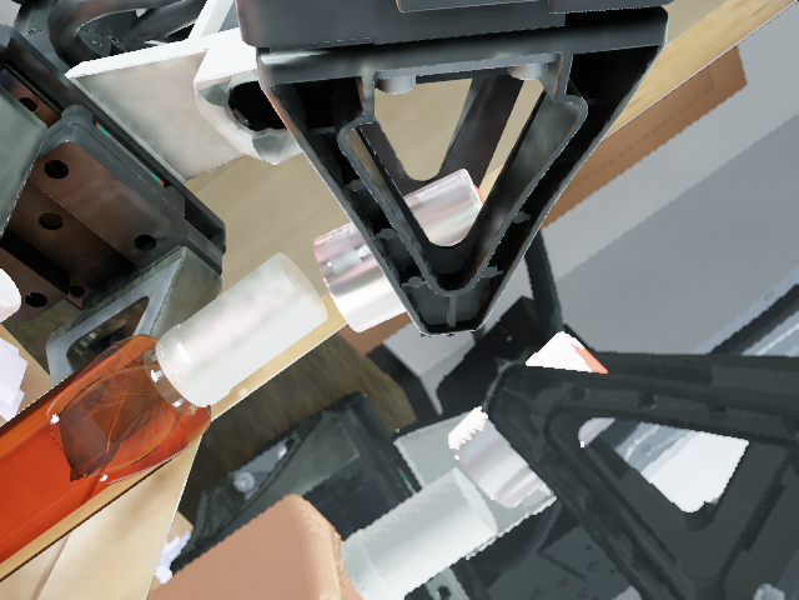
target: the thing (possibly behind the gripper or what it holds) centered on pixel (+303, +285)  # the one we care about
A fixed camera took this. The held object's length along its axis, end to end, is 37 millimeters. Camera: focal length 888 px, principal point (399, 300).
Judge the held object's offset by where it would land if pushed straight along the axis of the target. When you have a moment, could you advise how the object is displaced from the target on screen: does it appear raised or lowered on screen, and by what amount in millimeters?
Lowered, 4.5 mm
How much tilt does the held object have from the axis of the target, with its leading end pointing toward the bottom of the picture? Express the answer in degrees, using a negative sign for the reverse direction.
-11
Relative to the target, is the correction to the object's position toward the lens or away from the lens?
Toward the lens
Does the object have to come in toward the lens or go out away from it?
in
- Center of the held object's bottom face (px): (337, 285)
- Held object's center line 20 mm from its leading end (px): (419, 247)
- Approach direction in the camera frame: [-0.81, 0.58, 0.13]
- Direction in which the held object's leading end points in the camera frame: [-0.90, 0.42, 0.13]
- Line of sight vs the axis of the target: 78 degrees
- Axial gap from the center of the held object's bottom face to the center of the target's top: 5.6 mm
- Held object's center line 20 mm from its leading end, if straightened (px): (410, 232)
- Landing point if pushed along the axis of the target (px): (317, 300)
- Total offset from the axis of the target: 5.2 mm
